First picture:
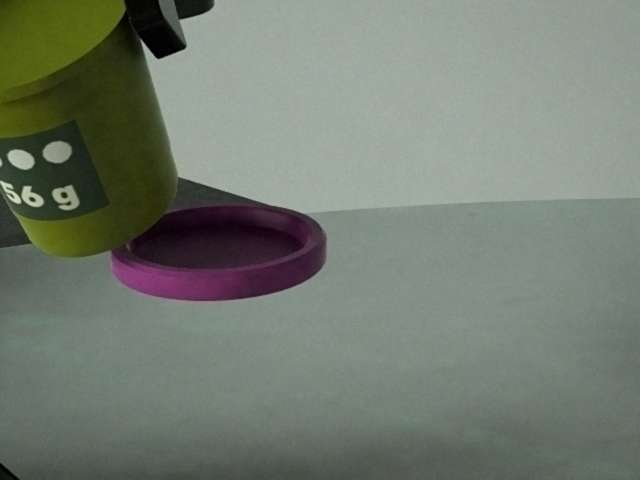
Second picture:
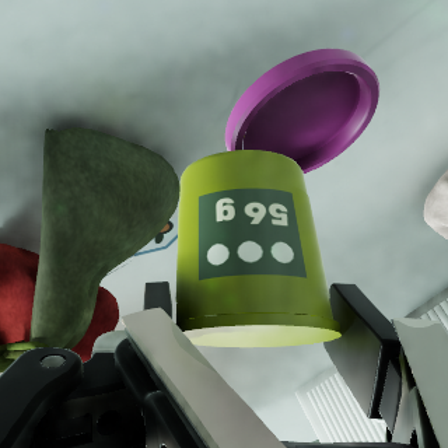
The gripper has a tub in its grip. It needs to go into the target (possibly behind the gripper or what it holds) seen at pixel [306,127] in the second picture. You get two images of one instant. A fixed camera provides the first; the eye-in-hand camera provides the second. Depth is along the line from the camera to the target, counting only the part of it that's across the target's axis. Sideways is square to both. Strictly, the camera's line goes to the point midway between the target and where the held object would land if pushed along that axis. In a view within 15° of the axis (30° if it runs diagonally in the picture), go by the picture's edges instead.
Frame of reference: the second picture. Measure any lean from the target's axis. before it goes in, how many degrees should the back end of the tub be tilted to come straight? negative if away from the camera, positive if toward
+8°
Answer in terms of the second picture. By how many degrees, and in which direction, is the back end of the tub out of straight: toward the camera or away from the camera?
8°, away from the camera
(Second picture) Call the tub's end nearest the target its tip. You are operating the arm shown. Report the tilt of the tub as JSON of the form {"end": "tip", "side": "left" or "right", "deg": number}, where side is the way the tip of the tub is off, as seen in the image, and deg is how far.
{"end": "tip", "side": "right", "deg": 23}
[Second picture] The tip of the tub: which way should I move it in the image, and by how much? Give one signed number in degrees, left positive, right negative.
23°
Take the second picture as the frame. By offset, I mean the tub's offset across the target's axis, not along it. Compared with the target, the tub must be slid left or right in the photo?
Right
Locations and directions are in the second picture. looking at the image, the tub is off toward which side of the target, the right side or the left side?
the left side
